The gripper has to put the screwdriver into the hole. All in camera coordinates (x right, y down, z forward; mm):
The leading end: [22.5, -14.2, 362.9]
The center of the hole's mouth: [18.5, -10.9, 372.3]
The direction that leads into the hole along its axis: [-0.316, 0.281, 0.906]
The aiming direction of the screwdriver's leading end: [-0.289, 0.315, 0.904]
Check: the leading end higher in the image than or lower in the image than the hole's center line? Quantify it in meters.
0.000 m
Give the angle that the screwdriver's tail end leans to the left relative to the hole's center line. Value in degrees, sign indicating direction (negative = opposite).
1.6
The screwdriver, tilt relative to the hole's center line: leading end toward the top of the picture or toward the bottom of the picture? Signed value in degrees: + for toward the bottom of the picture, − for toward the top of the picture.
1.9
